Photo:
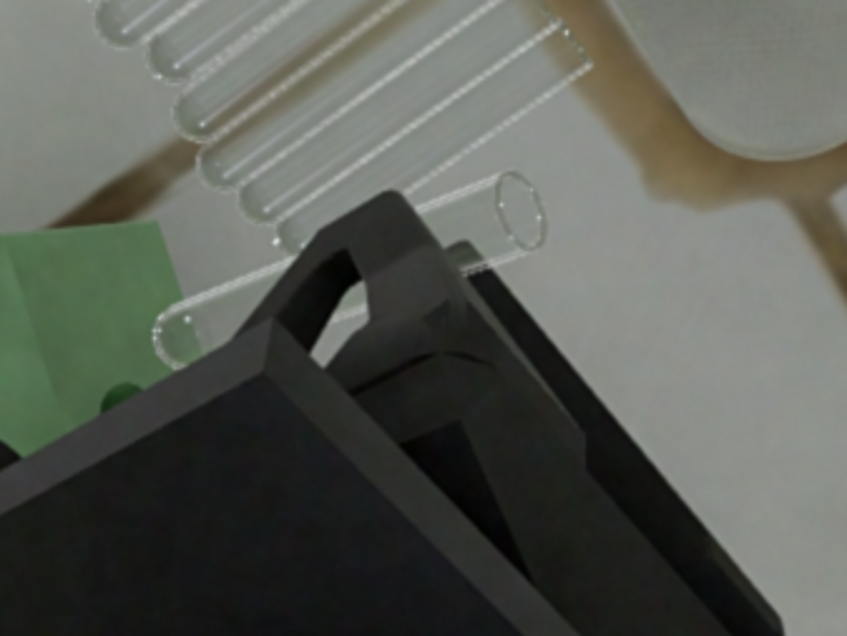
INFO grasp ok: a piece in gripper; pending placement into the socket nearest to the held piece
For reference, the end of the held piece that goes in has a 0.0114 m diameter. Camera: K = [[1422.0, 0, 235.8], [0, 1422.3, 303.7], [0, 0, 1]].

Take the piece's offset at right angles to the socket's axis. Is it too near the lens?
No

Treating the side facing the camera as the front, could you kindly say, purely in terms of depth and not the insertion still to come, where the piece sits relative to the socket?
Behind it

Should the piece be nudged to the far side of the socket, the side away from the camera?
No

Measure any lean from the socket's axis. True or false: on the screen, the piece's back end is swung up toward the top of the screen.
False

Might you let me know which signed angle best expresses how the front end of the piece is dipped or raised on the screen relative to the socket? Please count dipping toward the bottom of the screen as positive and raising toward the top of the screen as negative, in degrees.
-2°

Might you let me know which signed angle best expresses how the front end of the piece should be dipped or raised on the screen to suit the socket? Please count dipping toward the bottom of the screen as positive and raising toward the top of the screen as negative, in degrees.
+2°

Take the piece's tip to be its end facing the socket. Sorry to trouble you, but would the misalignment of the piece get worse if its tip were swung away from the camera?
Yes

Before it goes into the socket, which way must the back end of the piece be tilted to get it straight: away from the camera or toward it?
The back end must be tilted 8° away from the camera.

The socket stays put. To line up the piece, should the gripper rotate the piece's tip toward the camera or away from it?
Rotate the tip 8° toward the camera.

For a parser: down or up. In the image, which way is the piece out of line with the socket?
up

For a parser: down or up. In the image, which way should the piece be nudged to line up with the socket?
down
